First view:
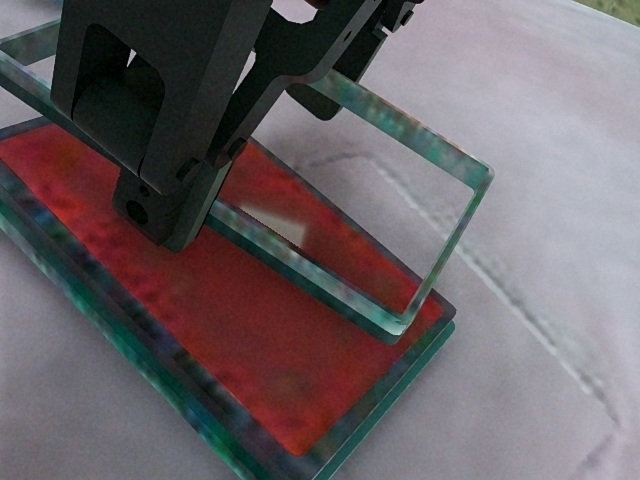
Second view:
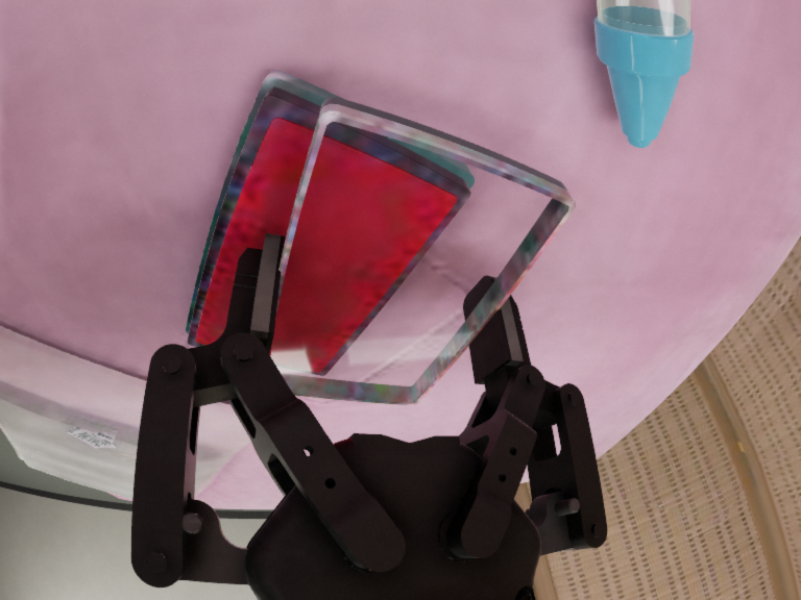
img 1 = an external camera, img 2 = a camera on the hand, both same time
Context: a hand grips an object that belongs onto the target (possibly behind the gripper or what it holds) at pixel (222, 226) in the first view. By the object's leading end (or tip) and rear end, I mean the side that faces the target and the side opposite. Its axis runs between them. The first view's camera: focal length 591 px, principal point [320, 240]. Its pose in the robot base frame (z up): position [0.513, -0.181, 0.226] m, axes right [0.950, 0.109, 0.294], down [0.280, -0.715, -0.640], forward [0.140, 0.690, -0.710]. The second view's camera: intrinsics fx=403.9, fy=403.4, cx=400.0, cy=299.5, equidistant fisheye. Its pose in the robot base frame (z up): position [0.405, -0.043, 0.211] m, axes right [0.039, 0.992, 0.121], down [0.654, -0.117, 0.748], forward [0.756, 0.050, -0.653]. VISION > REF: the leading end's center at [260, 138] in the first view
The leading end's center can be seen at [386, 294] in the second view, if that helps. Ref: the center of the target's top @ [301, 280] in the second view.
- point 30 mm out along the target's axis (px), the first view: [244, 142]
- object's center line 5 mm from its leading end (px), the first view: [263, 125]
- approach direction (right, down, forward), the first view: [-0.29, 0.64, 0.71]
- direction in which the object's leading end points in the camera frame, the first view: [-0.30, 0.63, 0.72]
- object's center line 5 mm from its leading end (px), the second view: [387, 304]
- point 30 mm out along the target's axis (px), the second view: [298, 347]
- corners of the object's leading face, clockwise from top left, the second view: [323, 94], [574, 179], [416, 389], [259, 372]
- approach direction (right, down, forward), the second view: [-0.12, -0.75, 0.65]
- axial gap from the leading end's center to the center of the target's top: 8.8 mm
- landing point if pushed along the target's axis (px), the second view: [383, 276]
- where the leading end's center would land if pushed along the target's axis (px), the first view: [253, 160]
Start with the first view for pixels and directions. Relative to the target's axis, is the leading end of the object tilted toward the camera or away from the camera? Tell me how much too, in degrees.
away, 1°
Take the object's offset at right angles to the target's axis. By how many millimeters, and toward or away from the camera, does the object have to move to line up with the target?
30.3 mm toward the camera.
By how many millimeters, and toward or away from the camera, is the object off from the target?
30.3 mm away from the camera.
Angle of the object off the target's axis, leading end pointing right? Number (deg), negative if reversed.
0
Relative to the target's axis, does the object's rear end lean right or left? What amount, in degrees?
0°
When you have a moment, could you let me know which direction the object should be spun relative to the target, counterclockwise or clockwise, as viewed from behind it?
Clockwise
